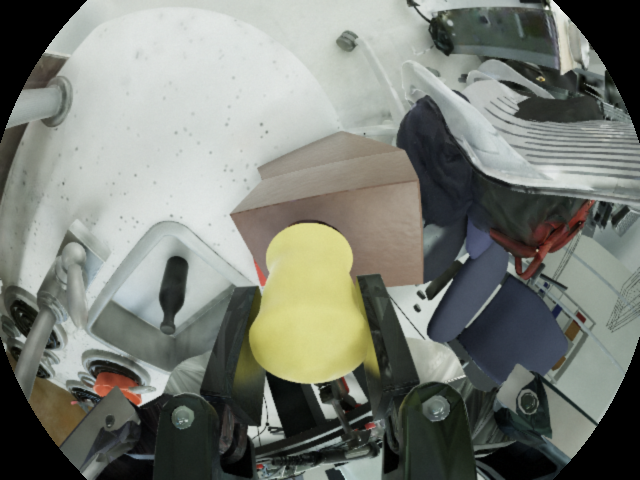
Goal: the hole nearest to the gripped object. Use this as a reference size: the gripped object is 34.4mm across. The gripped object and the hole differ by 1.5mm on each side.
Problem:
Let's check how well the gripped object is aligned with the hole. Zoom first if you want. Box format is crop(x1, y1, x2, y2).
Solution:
crop(110, 90, 460, 440)
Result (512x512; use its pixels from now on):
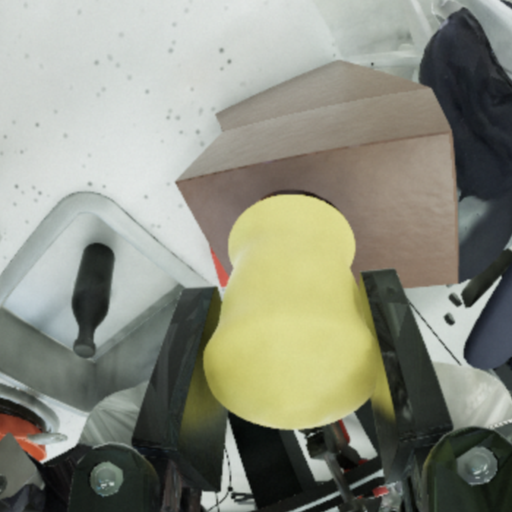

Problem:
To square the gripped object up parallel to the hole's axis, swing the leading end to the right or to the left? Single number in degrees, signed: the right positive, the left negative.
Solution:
11

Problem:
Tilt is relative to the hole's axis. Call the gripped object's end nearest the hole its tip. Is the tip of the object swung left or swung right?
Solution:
It's swung left.

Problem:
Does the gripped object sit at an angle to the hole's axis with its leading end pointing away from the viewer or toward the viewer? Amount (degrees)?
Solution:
12 deg away

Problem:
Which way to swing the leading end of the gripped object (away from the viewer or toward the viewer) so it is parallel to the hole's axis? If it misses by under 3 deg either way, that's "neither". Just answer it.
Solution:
Toward

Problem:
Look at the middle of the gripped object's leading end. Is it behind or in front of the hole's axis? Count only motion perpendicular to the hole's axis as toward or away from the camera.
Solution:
In front
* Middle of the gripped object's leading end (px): (291, 251)
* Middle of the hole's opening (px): (298, 233)
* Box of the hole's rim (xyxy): [248, 189, 350, 270]
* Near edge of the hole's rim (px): (312, 193)
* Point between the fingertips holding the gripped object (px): (292, 311)
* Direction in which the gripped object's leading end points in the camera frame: [-0.04, -0.49, 0.87]
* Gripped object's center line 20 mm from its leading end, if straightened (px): (271, 309)
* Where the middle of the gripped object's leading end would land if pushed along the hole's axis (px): (309, 199)
